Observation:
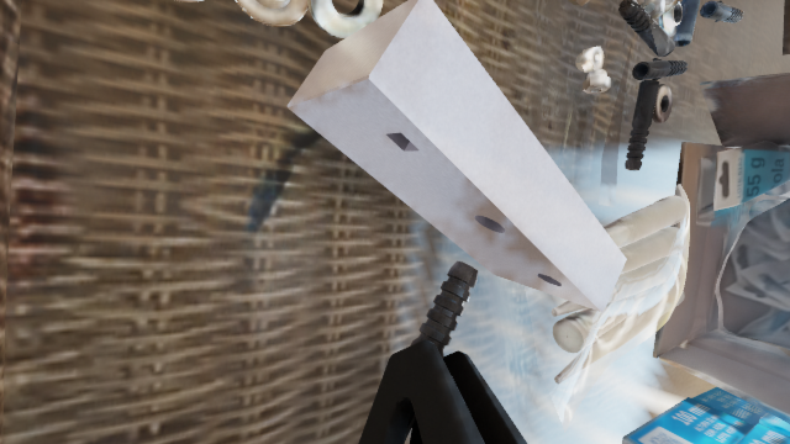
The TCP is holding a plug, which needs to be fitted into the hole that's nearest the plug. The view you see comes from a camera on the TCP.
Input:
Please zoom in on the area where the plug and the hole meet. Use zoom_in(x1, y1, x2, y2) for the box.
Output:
zoom_in(400, 180, 570, 350)
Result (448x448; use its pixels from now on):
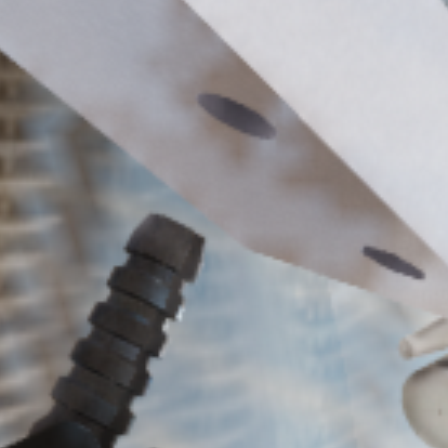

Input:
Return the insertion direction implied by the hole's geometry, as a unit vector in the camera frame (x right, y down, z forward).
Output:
[0.50, -0.85, 0.18]

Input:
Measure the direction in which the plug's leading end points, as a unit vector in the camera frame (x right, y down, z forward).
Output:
[0.46, -0.86, 0.21]

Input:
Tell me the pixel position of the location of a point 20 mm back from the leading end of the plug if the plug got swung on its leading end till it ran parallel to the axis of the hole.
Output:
(94,380)

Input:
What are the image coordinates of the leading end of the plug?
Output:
(178,225)

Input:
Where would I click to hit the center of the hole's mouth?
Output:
(236,116)

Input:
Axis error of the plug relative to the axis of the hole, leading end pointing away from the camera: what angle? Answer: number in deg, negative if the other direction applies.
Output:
1.3

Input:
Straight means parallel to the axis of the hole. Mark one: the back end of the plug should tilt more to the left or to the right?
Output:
left

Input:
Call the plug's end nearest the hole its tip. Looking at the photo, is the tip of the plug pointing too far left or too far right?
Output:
It's pointing too far left.

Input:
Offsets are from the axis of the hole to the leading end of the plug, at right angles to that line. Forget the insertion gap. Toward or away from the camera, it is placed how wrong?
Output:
Too far away from the camera

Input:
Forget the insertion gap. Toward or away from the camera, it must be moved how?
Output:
Toward the camera
